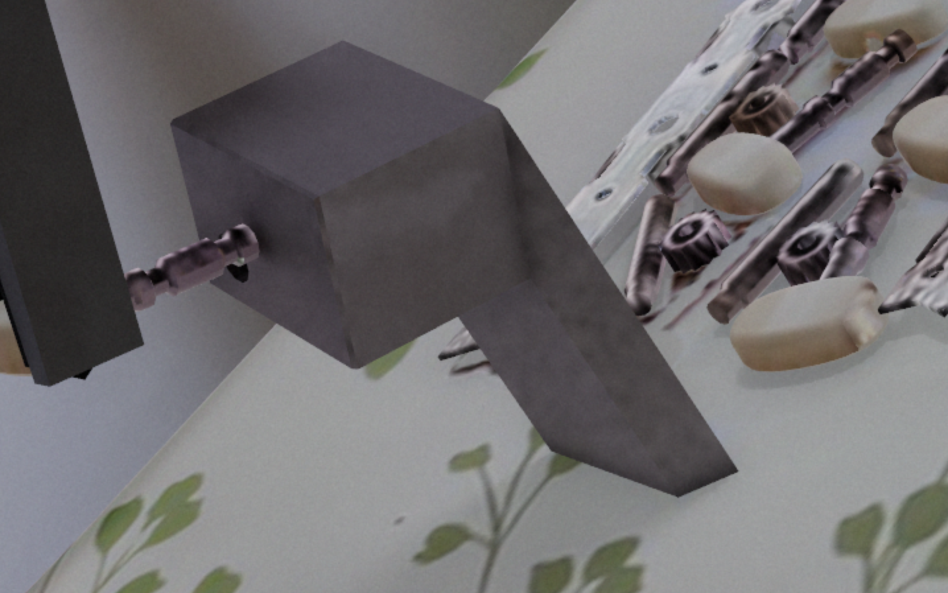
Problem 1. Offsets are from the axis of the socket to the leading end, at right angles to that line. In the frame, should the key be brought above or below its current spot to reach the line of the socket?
Below

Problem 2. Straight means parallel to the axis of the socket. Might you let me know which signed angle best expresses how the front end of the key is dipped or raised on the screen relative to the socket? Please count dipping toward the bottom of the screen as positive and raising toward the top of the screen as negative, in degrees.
+2°

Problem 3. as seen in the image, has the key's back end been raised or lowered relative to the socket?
it's been raised.

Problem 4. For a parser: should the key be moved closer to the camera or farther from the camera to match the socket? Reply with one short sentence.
It should be moved farther from the camera.

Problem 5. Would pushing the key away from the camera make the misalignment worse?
No

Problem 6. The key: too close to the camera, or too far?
Too close

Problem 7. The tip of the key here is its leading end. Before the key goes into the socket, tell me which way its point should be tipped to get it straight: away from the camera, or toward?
Toward

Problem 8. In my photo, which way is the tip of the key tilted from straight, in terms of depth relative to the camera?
Away from the camera

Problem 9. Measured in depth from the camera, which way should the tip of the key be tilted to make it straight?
Toward the camera
